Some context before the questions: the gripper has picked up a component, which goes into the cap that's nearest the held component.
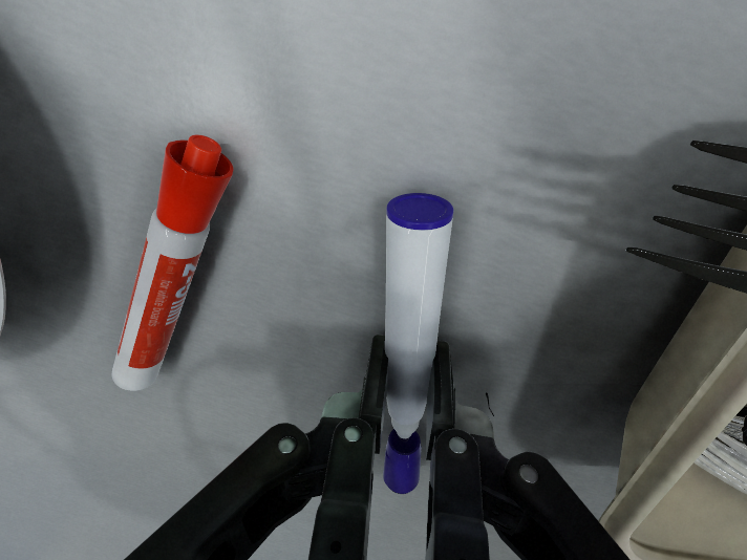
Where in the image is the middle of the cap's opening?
[404, 439]
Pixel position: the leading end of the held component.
[404, 439]
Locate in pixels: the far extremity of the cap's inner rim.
[405, 427]
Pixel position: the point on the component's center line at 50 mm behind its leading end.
[410, 366]
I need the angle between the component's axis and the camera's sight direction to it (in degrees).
31 deg
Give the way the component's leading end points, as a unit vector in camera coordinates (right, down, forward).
[0.00, 0.82, 0.58]
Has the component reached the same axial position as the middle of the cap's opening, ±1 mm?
yes
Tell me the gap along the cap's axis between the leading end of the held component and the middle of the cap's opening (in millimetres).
0.2 mm
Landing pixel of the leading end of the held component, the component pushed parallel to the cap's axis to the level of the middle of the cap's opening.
[404, 439]
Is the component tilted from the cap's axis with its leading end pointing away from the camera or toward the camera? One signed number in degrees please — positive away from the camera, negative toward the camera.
2
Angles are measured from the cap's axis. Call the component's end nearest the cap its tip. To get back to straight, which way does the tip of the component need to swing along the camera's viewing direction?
Toward the camera
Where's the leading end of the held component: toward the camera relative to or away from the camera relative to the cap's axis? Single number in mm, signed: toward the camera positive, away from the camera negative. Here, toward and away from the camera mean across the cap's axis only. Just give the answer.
0.0
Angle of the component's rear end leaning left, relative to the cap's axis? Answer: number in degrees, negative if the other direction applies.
1
